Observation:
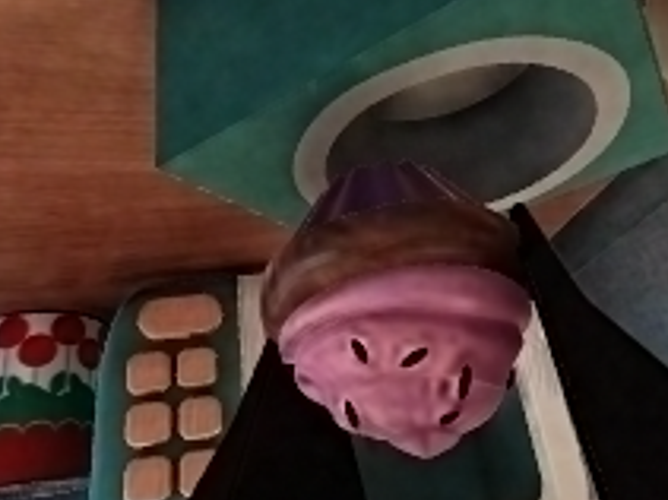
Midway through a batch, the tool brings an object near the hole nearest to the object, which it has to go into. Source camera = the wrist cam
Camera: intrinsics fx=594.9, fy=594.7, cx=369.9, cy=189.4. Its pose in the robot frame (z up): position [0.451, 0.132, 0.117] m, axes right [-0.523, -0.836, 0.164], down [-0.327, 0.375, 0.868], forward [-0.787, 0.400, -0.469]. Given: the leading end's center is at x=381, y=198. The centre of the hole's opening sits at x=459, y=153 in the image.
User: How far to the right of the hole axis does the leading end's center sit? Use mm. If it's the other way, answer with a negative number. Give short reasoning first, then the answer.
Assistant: Leading end at x=381, y=198, hole at x=459, y=153
Gap along the axis ≈ 4.5 mm
Pushed straight in, it lands at x=378, y=181
Its miss has a component of 85.9 px left
Scale that way ≈ 4.66 px/mm
Offset = 85.9 / 4.66 = 18.4 mm
=> -18.4
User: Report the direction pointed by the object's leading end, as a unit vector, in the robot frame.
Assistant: [-0.18, 0.07, -0.98]
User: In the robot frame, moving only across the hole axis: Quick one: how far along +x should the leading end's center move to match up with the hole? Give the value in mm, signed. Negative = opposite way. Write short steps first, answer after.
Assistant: Move right ≈ 18.4 mm, along [-0.36, -0.93, 0.00]
Move to the far side ≈ -3.3 mm, along [-0.93, 0.36, 0.00]
x: 18.4 × -0.36 + -3.3 × -0.93 = -3.6 mm
=> -3.6
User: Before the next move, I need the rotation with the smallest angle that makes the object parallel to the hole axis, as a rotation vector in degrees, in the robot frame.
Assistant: [-4, -10, 0]
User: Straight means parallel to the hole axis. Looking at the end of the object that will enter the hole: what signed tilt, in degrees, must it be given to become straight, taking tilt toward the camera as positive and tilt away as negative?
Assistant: 11°
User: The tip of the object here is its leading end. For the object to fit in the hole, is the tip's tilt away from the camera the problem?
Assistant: Yes
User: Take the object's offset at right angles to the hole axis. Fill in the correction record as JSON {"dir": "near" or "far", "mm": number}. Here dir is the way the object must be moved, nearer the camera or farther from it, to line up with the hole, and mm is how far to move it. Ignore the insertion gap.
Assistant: {"dir": "near", "mm": 3.3}
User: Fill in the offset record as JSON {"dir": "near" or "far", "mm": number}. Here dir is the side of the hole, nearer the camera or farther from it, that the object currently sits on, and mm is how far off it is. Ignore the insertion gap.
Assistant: {"dir": "far", "mm": 3.3}
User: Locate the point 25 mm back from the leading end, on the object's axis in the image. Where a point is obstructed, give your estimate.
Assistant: x=399, y=301
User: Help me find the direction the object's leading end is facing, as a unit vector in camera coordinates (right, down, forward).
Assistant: [-0.13, -0.77, 0.63]
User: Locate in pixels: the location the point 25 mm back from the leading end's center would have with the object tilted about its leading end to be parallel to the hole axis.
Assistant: x=403, y=310
